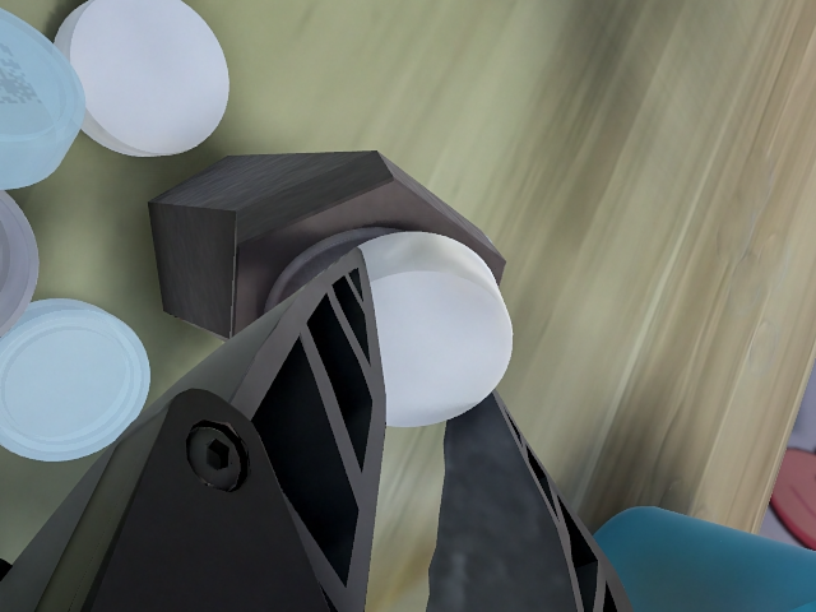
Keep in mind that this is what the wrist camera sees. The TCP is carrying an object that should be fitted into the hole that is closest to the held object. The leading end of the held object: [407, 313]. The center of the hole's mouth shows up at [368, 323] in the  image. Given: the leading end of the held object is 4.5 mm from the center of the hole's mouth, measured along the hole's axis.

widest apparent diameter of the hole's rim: 192 px
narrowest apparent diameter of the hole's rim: 159 px
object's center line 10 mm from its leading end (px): [414, 348]
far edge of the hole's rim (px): [397, 391]
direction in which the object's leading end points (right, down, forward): [-0.10, -0.56, 0.82]
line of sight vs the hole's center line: 34°
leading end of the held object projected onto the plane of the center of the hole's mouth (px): [402, 300]
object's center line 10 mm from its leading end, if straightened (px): [422, 345]

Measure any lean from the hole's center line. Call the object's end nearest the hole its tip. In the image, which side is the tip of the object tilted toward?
Right

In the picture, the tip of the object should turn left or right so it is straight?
left

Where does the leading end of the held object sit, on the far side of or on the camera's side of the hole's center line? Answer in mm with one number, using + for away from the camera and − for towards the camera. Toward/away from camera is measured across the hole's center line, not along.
-2.0

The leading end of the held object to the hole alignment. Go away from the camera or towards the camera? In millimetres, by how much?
2.0 mm away
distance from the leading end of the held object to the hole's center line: 7.4 mm
